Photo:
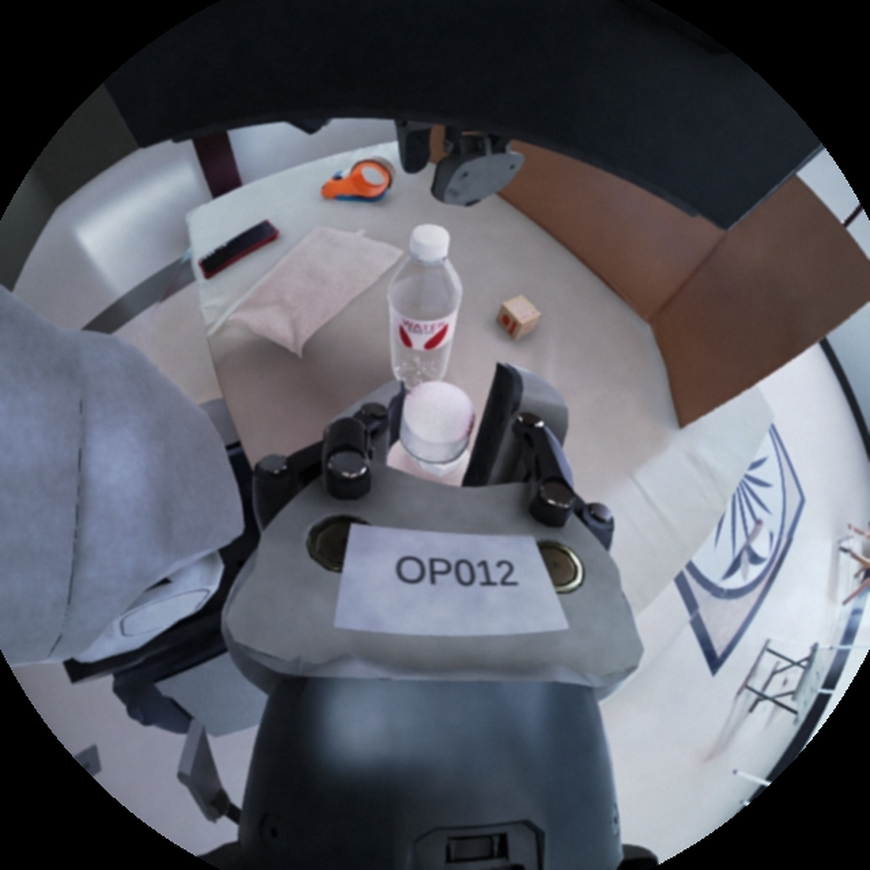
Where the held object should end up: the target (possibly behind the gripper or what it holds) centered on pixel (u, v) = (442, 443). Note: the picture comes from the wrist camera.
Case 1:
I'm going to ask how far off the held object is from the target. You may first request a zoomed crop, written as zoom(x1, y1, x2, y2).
zoom(360, 370, 500, 510)
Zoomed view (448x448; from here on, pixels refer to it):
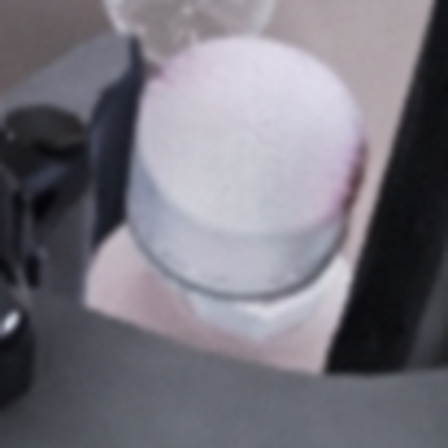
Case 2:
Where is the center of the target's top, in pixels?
[263, 235]
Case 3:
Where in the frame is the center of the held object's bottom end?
[237, 199]
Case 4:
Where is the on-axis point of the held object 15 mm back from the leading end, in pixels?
[251, 146]
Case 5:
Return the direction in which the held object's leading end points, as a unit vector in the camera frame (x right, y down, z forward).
[-0.13, 0.46, 0.88]
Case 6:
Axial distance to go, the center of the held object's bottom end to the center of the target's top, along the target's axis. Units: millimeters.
18.7 mm
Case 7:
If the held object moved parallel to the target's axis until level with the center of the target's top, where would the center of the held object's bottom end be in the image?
[225, 239]
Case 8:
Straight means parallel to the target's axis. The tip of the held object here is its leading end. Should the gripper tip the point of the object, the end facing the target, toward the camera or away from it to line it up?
Away from it
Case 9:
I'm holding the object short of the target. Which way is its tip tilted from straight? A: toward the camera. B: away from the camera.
A
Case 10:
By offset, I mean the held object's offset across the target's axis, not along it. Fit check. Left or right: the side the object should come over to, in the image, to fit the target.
Right
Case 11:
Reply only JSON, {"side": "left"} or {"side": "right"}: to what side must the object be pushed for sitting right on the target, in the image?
{"side": "right"}
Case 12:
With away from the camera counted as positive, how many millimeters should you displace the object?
2.7 mm
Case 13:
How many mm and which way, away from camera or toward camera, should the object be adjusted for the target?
2.7 mm away from the camera.
